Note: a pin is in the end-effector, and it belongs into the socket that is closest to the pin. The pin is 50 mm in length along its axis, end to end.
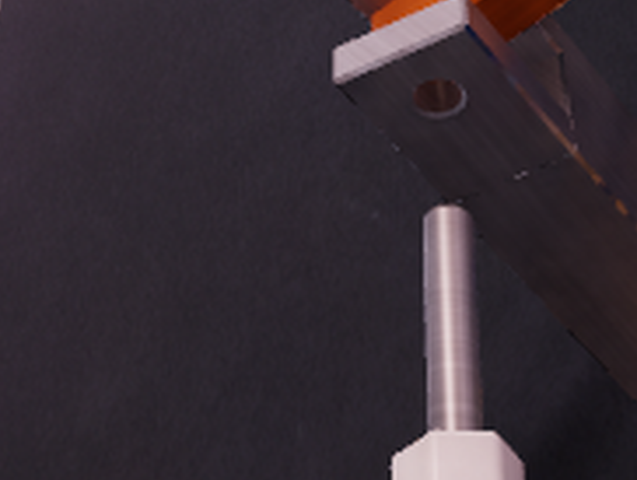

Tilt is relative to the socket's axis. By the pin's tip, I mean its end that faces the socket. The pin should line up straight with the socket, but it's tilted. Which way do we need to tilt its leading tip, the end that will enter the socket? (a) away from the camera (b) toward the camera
a
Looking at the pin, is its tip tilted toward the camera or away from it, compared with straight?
toward
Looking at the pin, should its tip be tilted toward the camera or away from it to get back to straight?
away
